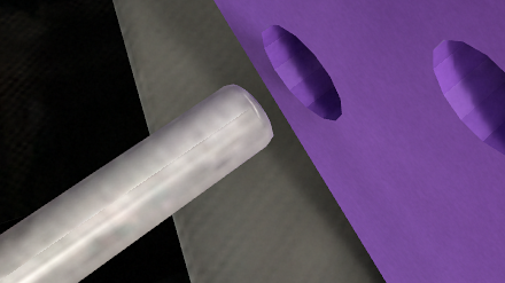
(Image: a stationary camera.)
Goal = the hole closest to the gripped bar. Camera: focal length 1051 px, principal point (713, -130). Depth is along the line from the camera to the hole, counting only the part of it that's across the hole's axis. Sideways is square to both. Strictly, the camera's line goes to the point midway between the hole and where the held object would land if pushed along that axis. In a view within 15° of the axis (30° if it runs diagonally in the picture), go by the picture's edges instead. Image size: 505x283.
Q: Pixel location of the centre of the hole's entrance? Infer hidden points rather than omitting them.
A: (301, 73)
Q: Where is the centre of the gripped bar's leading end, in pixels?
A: (255, 109)
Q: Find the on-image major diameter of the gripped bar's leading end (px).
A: 72 px
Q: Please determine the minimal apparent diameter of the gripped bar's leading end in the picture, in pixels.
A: 19 px
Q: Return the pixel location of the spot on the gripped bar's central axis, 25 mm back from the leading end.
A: (52, 247)
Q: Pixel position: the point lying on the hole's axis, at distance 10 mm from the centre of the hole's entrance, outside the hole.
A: (232, 123)
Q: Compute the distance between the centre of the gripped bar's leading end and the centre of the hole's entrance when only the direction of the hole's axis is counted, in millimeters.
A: 6.0 mm
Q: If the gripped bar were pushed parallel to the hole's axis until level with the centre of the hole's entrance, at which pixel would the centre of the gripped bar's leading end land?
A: (295, 80)
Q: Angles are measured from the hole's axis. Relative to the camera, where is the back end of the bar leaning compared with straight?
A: Away from the camera
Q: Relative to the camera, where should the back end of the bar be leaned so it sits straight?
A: Toward the camera
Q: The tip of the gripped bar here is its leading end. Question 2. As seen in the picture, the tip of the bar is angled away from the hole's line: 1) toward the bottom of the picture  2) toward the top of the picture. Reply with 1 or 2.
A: 1
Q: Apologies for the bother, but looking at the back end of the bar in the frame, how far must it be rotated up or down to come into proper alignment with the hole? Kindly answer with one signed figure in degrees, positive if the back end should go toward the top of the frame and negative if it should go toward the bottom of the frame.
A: -2°
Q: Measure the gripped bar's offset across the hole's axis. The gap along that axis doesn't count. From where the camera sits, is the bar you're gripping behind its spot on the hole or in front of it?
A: Behind
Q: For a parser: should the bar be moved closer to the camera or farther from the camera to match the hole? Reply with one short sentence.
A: It should be moved closer to the camera.
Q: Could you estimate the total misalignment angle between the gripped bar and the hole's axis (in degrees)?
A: 4 degrees
